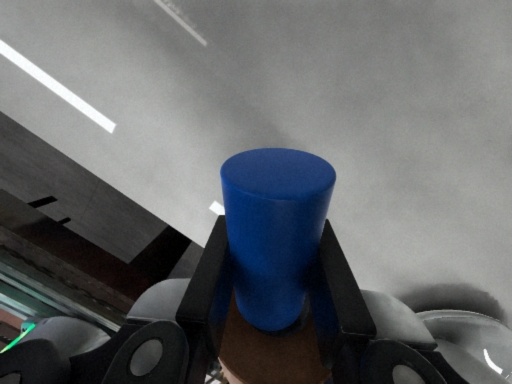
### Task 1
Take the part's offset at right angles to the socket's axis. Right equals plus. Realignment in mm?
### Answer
2.9 mm
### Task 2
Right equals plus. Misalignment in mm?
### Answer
-2.9 mm
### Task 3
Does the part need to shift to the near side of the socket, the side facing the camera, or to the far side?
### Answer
far
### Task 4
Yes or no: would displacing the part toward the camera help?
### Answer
No
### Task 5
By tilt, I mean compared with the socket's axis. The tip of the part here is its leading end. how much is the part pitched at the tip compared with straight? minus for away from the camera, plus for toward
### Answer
+3°
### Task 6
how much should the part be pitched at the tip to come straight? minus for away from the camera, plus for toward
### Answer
-3°
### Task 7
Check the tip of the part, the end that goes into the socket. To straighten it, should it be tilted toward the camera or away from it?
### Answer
Away from it
